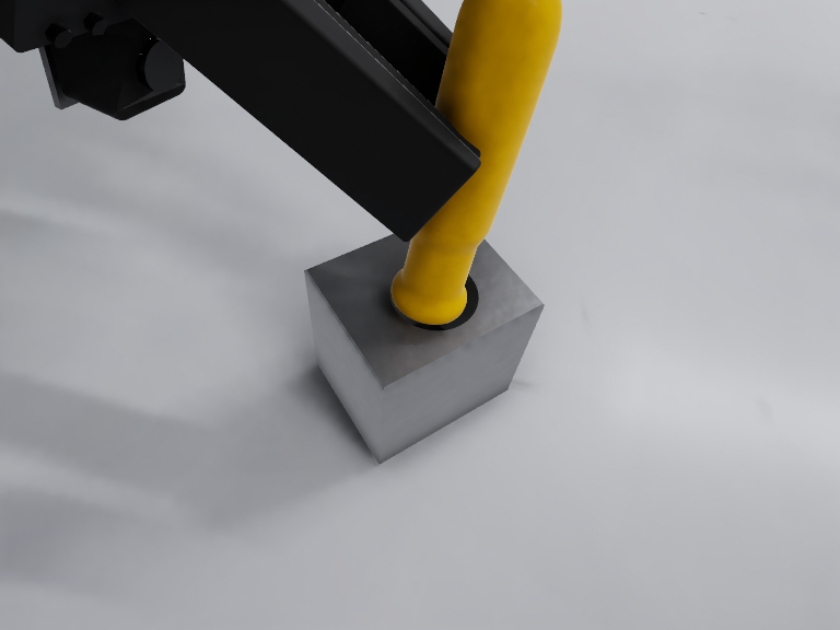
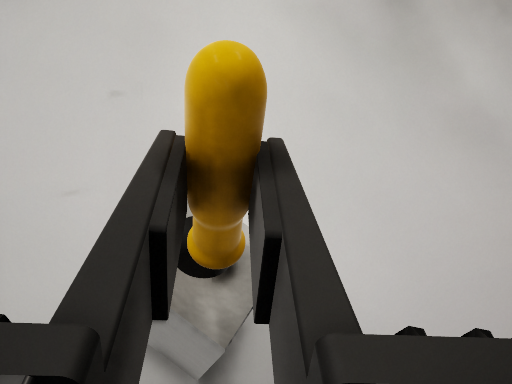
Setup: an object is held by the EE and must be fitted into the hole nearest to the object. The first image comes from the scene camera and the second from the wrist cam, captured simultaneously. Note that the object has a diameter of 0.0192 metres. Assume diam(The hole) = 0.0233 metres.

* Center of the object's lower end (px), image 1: (427, 299)
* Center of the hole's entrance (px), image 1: (434, 293)
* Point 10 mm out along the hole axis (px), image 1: (438, 269)
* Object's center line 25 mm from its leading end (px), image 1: (450, 220)
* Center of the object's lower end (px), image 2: (216, 244)
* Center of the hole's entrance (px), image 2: (202, 245)
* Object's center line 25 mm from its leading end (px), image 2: (218, 202)
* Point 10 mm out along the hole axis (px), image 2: (208, 231)
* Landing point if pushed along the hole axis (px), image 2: (214, 247)
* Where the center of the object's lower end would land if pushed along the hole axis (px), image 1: (426, 304)

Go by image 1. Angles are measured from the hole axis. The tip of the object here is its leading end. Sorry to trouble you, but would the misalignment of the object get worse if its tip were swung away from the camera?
No

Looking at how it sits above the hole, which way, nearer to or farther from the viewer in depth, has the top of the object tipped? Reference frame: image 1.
Away from the viewer

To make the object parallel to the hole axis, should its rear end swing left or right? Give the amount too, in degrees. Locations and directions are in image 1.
6° left

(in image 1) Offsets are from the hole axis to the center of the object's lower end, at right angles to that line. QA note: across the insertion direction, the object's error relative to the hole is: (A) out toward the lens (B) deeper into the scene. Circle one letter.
A

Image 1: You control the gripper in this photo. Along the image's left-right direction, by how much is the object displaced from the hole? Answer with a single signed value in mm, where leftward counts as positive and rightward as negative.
+1.6 mm

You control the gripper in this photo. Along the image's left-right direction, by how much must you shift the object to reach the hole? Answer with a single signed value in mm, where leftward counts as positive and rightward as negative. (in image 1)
-1.6 mm
